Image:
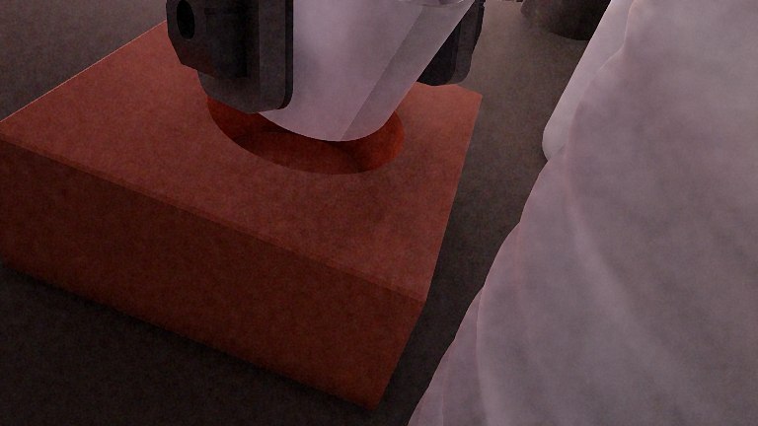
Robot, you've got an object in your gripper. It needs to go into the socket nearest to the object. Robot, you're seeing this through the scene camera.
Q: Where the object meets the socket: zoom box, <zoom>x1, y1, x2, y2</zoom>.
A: <zoom>130, 0, 470, 340</zoom>
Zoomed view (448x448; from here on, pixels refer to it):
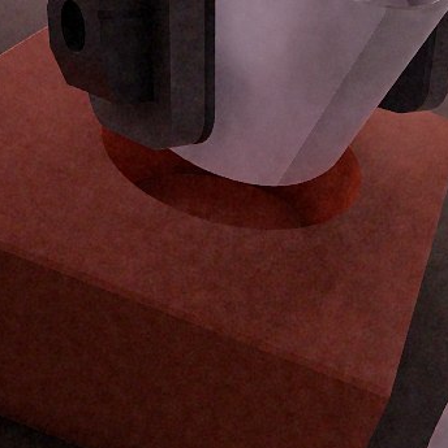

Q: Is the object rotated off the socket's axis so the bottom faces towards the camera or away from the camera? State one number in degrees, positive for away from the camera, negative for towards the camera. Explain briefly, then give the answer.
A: If it were straight, the object would be seen about 62° from end-on
It's seen about 54° from end-on
Its top leans 62 - 54 = 8° towards the camera, so its bottom points away from the camera
Final answer: +8

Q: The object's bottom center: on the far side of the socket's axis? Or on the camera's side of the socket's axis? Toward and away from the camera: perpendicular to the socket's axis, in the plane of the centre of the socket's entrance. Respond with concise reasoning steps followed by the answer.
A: Bottom at (236, 99), socket at (236, 148)
Gap along the axis ≈ 7.1 mm
Pushed straight in, it lands at (228, 136)
Its miss has a component of 9.7 px away from the camera
Scale that way ≈ 2.99 px/mm
Offset = 9.7 / 2.99 = 3.2 mm
Final answer: Far side

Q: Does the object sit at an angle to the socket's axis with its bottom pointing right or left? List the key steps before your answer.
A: Bottom at (236, 99)
10 mm back along its center line: (257, 52)
If it were straight, that would be at (248, 44)
The difference has a component of 10.7 px right
At about 6.39 px/mm, that's 10.7 / 6.39 = 1.7 mm
Its top leans asin(1.7 / 10) = 10° that way, so its bottom points left
Final answer: Left

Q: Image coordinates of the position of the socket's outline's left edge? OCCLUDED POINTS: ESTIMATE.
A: (104, 116)

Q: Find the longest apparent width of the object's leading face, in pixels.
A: 243

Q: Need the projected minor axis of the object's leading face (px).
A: 143

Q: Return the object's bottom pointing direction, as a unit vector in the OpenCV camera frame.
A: [-0.41, 0.60, 0.69]

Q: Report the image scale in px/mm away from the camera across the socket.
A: 3.0
